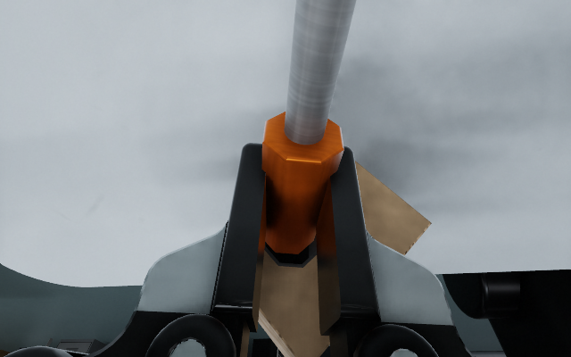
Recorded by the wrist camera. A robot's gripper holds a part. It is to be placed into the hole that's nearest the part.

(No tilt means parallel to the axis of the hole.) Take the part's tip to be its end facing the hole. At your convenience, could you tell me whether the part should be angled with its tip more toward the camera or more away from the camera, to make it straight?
Away
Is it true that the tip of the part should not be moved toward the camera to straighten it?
Yes
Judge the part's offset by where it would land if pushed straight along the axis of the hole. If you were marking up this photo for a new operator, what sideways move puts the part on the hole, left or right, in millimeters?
Right, 2.0 mm
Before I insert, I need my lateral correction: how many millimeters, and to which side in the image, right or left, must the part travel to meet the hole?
2.0 mm, right
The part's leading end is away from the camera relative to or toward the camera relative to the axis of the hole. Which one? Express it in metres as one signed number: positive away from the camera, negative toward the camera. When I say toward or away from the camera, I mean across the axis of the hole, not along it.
-0.0020
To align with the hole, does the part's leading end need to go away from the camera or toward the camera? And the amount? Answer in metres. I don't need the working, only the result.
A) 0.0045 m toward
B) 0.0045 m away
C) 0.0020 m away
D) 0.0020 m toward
C
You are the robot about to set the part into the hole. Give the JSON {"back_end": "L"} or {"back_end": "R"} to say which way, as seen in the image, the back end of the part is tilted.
{"back_end": "L"}
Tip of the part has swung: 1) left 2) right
2
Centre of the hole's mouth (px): [291, 238]
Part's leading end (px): [287, 230]
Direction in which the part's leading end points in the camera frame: [-0.08, 0.64, 0.76]
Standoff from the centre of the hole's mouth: 0.0099 m
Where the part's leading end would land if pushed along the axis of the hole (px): [284, 241]
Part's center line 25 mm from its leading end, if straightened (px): [297, 189]
